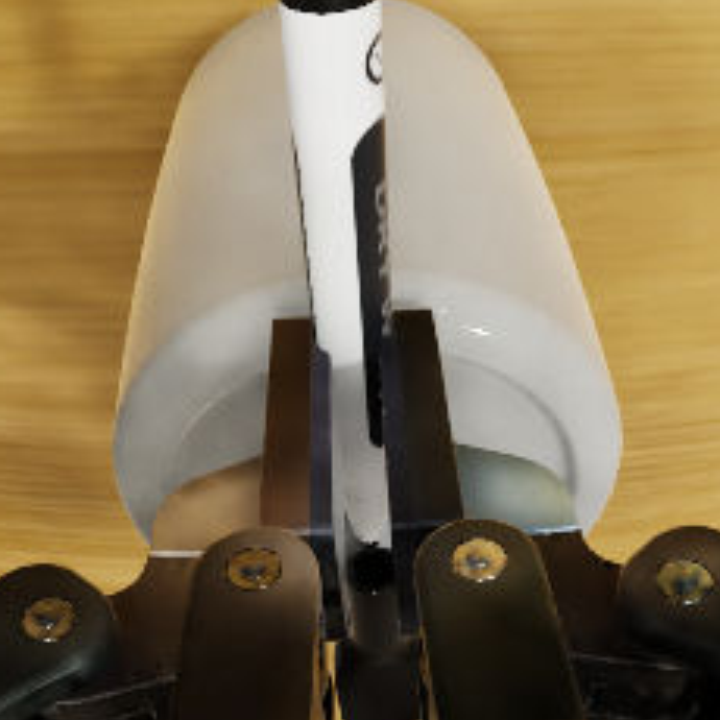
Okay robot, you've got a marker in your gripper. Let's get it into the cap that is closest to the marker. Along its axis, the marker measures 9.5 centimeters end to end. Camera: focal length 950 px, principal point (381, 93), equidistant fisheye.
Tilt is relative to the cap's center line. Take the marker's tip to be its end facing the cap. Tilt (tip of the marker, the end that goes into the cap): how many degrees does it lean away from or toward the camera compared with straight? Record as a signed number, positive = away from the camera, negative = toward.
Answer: 2°
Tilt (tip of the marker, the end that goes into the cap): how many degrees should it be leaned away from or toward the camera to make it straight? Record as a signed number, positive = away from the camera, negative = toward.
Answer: -2°
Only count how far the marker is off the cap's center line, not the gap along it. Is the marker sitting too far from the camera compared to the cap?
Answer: Yes
